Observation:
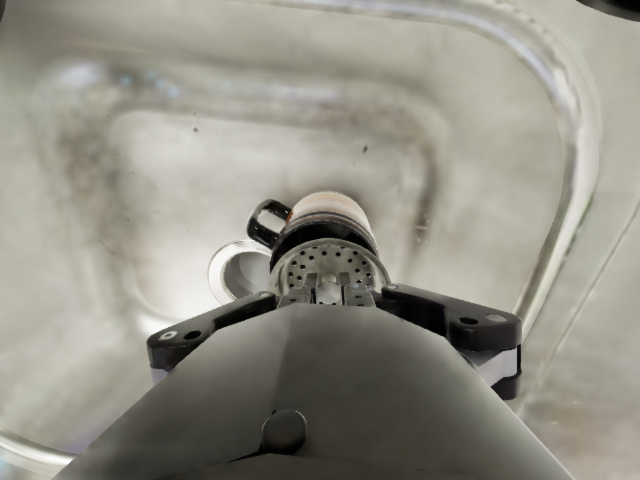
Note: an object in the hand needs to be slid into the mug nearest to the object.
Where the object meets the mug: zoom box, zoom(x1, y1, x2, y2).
zoom(250, 170, 460, 380)
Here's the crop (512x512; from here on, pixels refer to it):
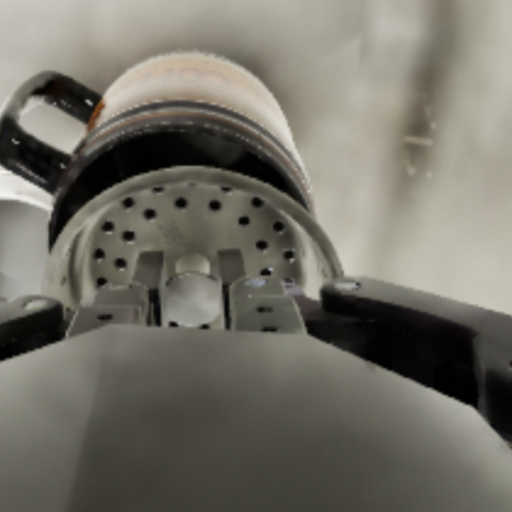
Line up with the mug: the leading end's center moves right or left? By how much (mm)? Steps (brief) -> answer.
Leading end at [193, 267], mug at [181, 255]
Gap along the axis ≈ 6.5 mm
Pushed straight in, it lands at [193, 256]
Its miss has a component of 12.0 px right
Scale that way ≈ 3.2 px/mm
Offset = 12.0 / 3.2 = 3.8 mm
Final answer: 3.8 mm left
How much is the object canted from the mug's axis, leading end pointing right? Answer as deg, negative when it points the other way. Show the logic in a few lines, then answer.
Leading end at [193, 267]
20 mm back along its center line: [192, 307]
If it were straight, that would be at [192, 304]
The difference has a component of 0.2 px right
At about 3.67 px/mm, that's 0.2 / 3.67 = 0.1 mm
Its rear end leans asin(0.1 / 20) = 0° that way
Final answer: 0
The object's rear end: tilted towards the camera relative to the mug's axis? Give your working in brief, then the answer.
If it were straight, the object would be seen about 30° from end-on
It's seen about 32° from end-on
Its rear end leans 32 - 30 = 2° away from the camera, so its leading end points towards the camera
Final answer: no
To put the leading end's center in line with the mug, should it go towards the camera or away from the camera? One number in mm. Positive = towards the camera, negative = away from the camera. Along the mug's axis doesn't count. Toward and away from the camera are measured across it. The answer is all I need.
0.1
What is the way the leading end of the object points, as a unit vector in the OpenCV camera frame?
[0.05, -0.40, 0.92]
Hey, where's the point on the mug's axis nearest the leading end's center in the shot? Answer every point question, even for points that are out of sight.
[180, 266]
